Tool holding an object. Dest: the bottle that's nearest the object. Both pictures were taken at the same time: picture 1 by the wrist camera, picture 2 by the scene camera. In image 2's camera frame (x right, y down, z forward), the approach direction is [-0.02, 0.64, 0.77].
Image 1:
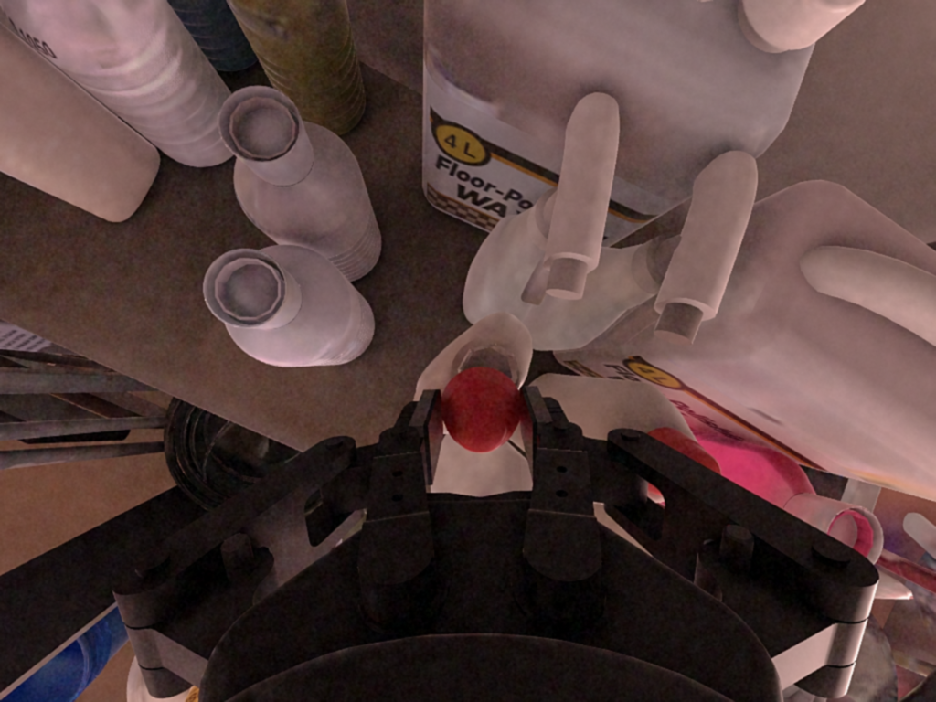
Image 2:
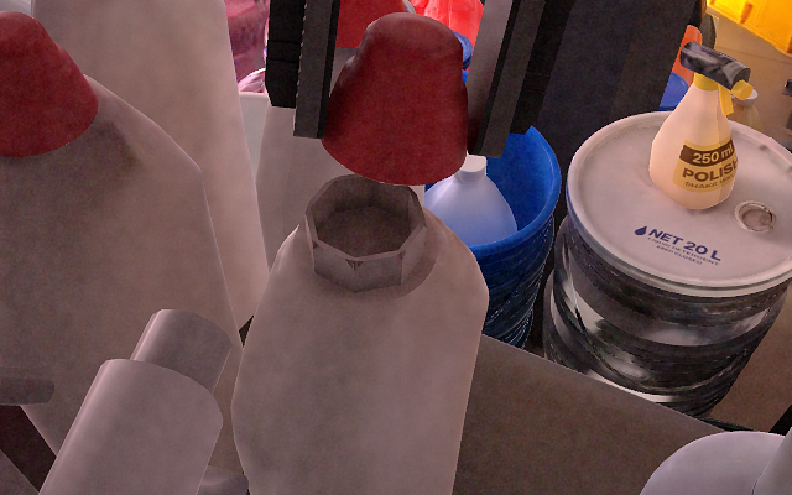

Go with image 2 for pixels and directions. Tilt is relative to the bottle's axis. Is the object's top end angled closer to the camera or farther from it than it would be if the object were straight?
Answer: It's angled farther from the camera.
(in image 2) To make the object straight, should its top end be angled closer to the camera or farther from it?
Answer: It should be angled closer to the camera.
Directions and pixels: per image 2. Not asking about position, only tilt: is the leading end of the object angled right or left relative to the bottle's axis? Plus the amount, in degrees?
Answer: 9.6° left
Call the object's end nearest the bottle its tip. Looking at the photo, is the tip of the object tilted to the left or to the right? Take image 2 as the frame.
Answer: To the left.
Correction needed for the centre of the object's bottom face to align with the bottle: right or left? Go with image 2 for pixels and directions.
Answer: Left
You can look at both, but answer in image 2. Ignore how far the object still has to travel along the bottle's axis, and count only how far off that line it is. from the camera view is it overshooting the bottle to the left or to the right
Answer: to the right
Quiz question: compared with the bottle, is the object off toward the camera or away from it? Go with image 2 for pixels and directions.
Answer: Away from it
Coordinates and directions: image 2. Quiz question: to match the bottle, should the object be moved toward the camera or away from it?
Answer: Toward it
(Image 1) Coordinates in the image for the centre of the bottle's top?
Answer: [490, 373]
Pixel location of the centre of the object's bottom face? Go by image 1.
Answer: [481, 406]
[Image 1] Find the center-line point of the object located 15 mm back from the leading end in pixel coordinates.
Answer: [480, 416]
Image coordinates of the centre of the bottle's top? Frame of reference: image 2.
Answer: [365, 214]
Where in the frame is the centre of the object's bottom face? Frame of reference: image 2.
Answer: [392, 141]
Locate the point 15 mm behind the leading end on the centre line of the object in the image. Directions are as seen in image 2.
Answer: [404, 85]
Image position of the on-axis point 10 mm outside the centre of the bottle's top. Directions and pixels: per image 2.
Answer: [364, 184]
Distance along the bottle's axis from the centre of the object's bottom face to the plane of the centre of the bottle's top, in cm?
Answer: 1.0 cm
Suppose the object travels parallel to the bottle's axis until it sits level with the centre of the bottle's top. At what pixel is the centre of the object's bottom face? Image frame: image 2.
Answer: [391, 172]
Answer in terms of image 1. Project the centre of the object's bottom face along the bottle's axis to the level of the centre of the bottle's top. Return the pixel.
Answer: [477, 403]
